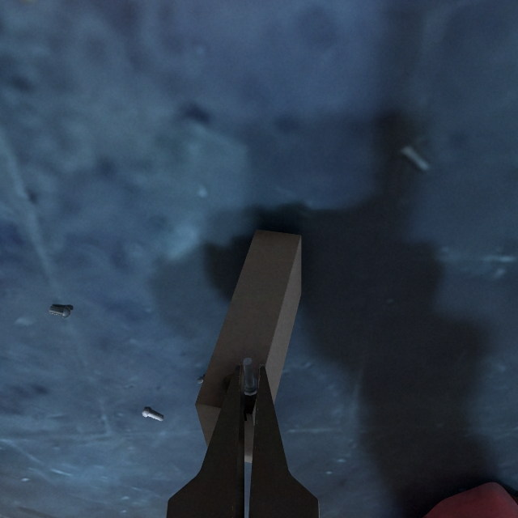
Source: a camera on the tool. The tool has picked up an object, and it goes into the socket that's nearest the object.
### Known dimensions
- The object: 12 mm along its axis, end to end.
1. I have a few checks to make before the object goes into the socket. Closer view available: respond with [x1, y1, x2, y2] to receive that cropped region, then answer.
[190, 330, 300, 440]
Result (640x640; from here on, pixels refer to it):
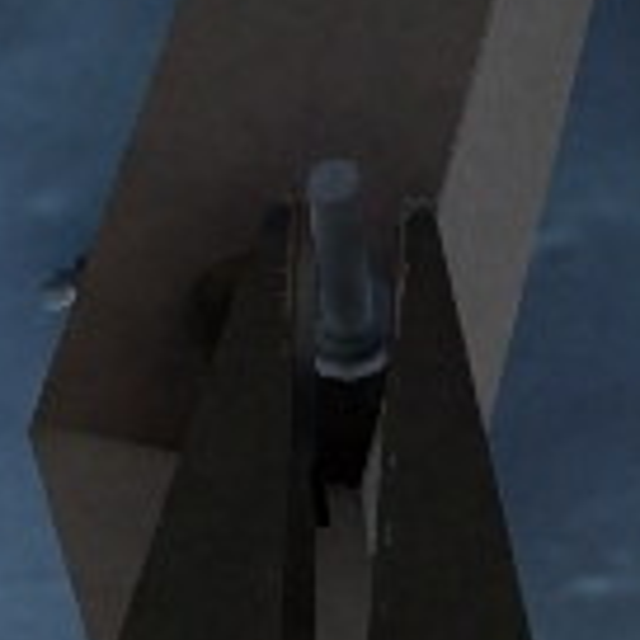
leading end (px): (352, 350)
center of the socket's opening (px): (251, 313)
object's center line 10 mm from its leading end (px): (335, 202)
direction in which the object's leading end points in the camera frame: [0.06, 0.75, 0.66]
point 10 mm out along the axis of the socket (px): (229, 186)
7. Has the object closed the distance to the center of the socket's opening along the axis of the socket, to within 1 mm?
yes
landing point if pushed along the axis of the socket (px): (354, 360)
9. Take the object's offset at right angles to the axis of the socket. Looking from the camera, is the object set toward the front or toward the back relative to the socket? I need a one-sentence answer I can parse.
It is set toward the front.
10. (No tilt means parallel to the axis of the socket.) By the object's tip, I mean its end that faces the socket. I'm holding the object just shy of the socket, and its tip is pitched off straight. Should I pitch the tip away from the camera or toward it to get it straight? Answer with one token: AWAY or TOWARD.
AWAY
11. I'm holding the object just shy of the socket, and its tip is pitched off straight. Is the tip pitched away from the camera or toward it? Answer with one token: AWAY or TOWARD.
TOWARD
